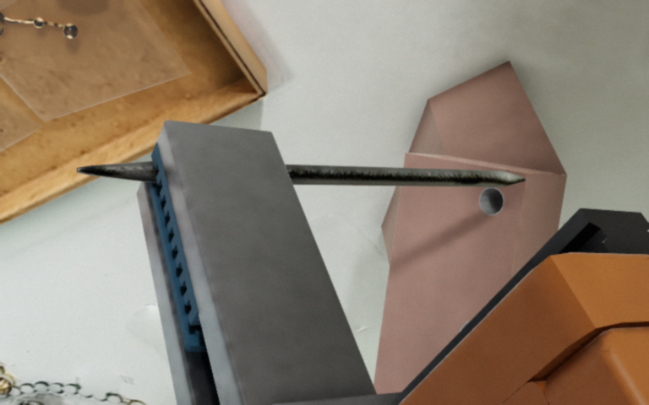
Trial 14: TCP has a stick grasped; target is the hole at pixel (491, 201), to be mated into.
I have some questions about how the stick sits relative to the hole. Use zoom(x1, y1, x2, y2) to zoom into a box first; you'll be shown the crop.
zoom(390, 70, 630, 310)
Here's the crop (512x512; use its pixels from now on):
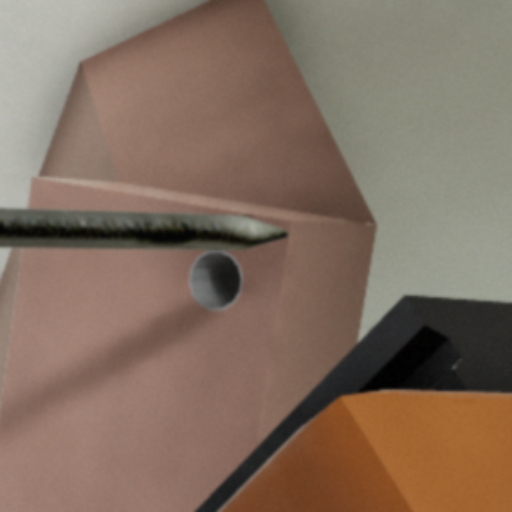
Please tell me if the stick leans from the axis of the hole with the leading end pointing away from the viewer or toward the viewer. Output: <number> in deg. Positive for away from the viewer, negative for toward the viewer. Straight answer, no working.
-12
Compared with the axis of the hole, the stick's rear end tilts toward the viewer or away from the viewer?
Away
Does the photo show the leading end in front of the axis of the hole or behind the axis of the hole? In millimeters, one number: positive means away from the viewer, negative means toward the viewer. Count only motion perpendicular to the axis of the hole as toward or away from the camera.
-16.3
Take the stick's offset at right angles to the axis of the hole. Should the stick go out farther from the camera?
Yes
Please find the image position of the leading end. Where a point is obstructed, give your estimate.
(286, 233)
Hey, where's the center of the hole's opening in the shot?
(215, 280)
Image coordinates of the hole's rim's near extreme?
(240, 280)
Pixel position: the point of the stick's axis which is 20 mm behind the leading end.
(174, 231)
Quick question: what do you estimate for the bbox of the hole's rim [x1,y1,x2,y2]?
[191, 252, 240, 308]
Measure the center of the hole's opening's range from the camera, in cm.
23.3 cm
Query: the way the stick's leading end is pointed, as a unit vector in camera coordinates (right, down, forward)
[0.84, 0.00, 0.55]
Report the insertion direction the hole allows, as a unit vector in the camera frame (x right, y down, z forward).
[0.70, 0.00, 0.71]
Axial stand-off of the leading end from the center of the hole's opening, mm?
9.3 mm
